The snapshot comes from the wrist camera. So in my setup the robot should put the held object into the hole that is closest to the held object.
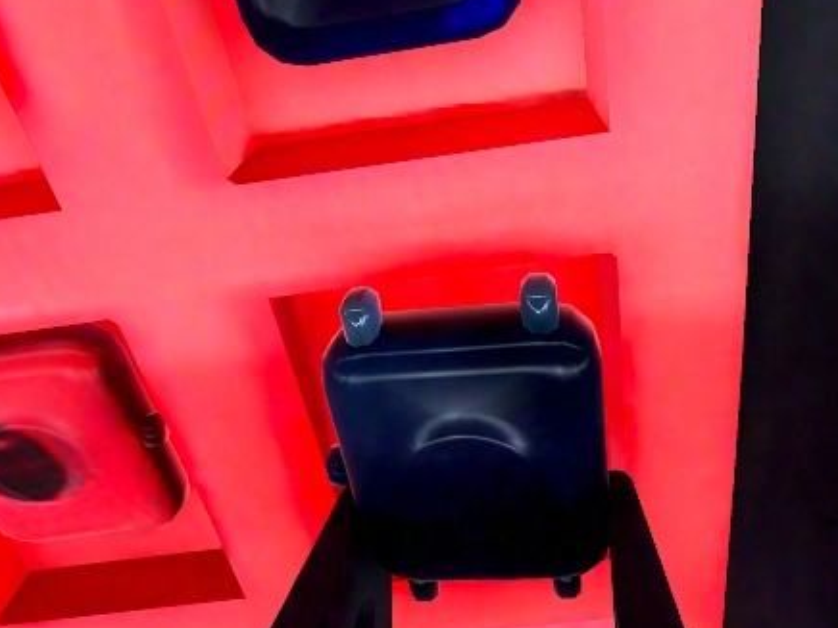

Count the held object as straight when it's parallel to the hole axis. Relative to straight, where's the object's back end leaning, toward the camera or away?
It's leaning toward the camera.
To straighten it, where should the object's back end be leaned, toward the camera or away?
It should be leaned away from the camera.
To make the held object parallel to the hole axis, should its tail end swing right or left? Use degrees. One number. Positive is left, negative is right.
-6
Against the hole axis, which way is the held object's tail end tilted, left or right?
Left
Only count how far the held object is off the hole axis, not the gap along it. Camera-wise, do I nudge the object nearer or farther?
farther
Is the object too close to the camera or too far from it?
Too close
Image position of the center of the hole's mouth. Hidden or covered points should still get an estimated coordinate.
[471, 442]
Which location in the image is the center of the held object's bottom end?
[477, 435]
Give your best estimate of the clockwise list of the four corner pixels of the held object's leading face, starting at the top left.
[321, 312], [597, 291], [611, 540], [384, 547]
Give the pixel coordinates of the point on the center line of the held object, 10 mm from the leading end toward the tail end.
[470, 484]
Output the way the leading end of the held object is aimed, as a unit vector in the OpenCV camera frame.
[0.08, -0.52, 0.85]
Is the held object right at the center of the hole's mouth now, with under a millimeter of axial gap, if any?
No
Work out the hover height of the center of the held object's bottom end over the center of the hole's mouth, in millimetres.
11.7
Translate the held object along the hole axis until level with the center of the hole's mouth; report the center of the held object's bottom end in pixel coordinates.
[476, 384]
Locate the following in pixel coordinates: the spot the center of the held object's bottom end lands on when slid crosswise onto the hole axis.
[472, 495]
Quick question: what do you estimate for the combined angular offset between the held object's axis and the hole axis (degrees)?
6
